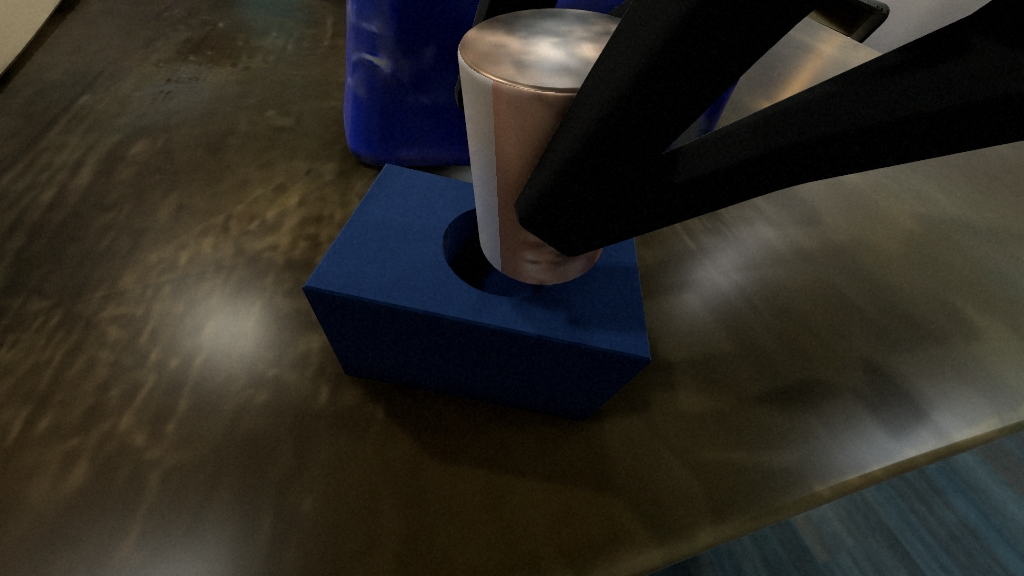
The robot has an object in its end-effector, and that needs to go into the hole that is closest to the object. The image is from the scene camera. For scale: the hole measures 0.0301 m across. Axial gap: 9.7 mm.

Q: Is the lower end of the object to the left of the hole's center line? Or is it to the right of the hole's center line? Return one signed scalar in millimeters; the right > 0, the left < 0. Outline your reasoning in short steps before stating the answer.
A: Bottom at (540, 236), hole at (505, 246)
Gap along the axis ≈ 9.7 mm
Pushed straight in, it lands at (530, 266)
Its miss has a component of 30.0 px to the right
Scale that way ≈ 4.18 px/mm
Offset = 30.0 / 4.18 = 7.2 mm
So: 7.2

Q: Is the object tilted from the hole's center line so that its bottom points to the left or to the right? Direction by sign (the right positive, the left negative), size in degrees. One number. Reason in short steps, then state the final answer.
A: Bottom at (540, 236)
30 mm back along its center line: (554, 88)
If it were straight, that would be at (590, 87)
The difference has a component of 34.2 px to the left
At about 7.0 px/mm, that's 34.2 / 7.0 = 4.9 mm
Its tail end leans asin(4.9 / 30) = 9° that way, so its bottom points to the right
So: 9

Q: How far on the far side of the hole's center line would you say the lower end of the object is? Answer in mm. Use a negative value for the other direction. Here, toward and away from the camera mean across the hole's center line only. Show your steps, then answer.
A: Bottom at (540, 236), hole at (505, 246)
Gap along the axis ≈ 9.7 mm
Pushed straight in, it lands at (530, 266)
Its miss has a component of 12.5 px nearer to the camera
Scale that way ≈ 3.0 px/mm
Offset = 12.5 / 3.0 = 4.2 mm
So: -4.2

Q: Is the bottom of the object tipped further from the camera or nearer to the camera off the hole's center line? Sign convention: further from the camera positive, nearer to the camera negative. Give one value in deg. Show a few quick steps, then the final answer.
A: If it were straight, the object would be seen about 49° from end-on
It's seen about 44° from end-on
Its tail end leans 49 - 44 = 5° nearer to the camera, so its bottom points further from the camera
So: 5
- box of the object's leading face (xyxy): [480, 196, 602, 286]
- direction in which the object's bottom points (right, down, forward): [0.00, 0.57, 0.82]
